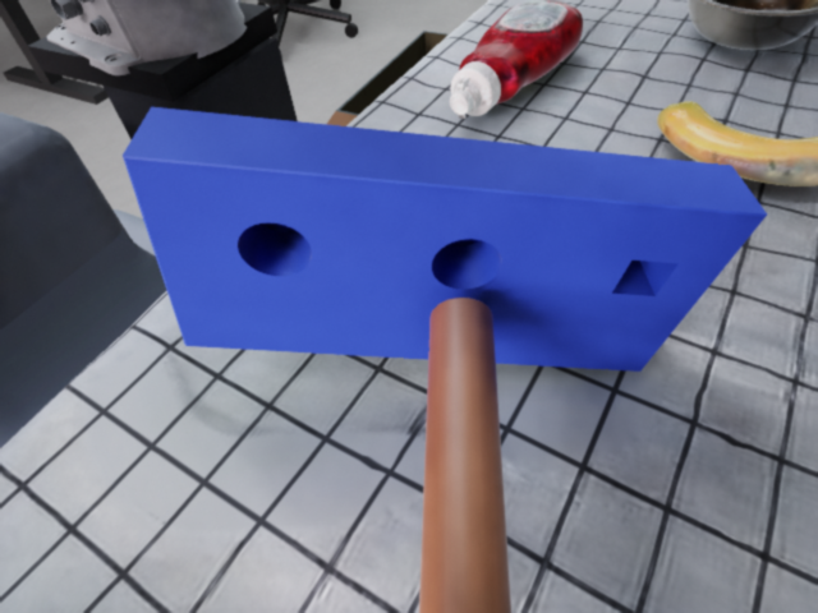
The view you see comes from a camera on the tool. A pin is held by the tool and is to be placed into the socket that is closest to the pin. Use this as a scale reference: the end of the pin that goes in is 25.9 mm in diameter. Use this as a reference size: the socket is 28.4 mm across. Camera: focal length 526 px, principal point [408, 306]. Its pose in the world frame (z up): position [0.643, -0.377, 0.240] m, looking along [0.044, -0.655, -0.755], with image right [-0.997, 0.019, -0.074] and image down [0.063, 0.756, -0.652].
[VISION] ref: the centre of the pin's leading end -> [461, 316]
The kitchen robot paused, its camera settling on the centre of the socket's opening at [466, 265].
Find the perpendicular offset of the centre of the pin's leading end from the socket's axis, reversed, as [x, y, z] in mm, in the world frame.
[-3.1, 0.0, 17.8]

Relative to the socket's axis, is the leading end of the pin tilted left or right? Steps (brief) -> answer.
Leading end at [461, 316]
50 mm back along its center line: [462, 424]
If it were straight, that would be at [473, 424]
The difference has a component of 10.1 px left
At about 2.83 px/mm, that's 10.1 / 2.83 = 3.6 mm
Its rear end leans asin(3.6 / 50) = 4° that way, so its leading end points right
Answer: right

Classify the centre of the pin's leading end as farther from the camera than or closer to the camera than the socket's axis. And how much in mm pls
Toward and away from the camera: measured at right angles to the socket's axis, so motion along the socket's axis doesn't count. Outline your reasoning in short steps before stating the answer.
Leading end at [461, 316], socket at [466, 265]
Gap along the axis ≈ 11.9 mm
Pushed straight in, it lands at [458, 295]
Its miss has a component of 28.7 px farther from the camera
Scale that way ≈ 1.64 px/mm
Offset = 28.7 / 1.64 = 17.5 mm
Answer: 17.5 mm farther

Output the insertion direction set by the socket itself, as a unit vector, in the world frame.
[0.00, -1.00, 0.00]
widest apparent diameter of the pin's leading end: 62 px
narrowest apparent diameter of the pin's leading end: 40 px
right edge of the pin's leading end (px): [492, 314]
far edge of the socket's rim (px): [469, 288]
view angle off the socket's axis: 45°
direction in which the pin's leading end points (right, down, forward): [0.05, -0.76, 0.65]
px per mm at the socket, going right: 2.5
